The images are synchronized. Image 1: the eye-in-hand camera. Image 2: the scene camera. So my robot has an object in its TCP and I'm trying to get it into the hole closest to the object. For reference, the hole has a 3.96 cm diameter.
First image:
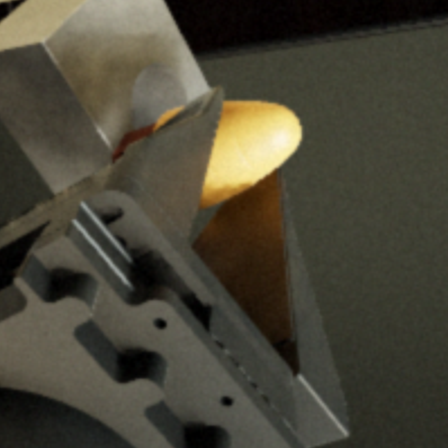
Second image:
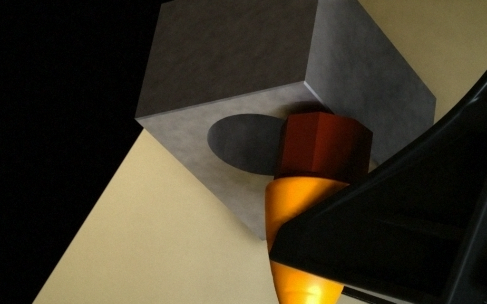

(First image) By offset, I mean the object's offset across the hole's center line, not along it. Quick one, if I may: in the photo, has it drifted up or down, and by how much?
Down, 25.1 mm
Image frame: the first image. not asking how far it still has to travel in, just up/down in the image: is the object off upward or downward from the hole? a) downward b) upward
a
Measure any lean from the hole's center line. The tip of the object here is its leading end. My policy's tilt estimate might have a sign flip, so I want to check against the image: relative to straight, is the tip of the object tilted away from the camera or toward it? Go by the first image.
The tip is tilted away from the camera.
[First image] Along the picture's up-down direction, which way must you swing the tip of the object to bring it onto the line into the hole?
Upward
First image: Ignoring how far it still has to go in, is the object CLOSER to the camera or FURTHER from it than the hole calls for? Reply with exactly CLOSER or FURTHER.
CLOSER
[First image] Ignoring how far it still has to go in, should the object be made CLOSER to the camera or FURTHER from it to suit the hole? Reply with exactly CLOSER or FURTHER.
FURTHER
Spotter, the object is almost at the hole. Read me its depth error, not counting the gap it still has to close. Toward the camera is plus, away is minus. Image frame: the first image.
+18.6 mm
